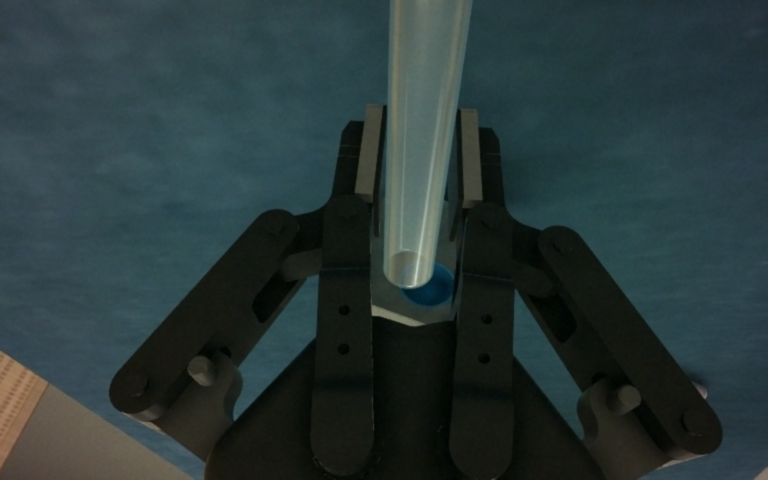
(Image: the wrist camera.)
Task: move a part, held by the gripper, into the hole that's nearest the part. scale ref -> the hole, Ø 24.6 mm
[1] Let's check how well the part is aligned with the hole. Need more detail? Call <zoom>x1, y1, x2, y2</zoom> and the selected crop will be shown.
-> <zoom>260, 80, 560, 380</zoom>
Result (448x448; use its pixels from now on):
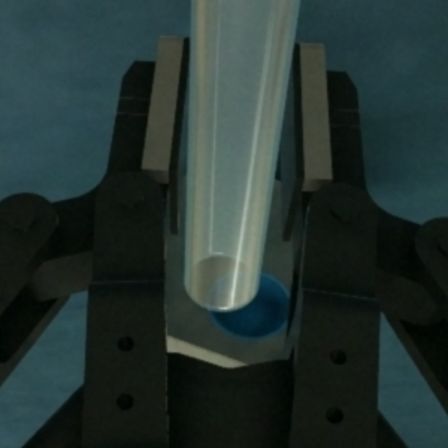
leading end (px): (221, 282)
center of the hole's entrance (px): (249, 303)
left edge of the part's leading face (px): (184, 277)
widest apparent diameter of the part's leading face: 75 px
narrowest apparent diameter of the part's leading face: 59 px
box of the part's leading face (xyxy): [183, 253, 259, 312]
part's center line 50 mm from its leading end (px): (232, 148)
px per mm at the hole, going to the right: 3.2
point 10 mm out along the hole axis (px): (252, 284)
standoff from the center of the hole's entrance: 21 mm
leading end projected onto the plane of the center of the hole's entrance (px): (217, 324)
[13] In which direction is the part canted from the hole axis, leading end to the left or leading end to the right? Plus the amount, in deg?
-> 0°
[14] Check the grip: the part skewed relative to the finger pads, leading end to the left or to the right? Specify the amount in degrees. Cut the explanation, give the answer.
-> 0°
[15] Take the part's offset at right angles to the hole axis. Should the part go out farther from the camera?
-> Yes
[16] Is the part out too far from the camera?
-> No
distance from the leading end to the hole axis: 13 mm
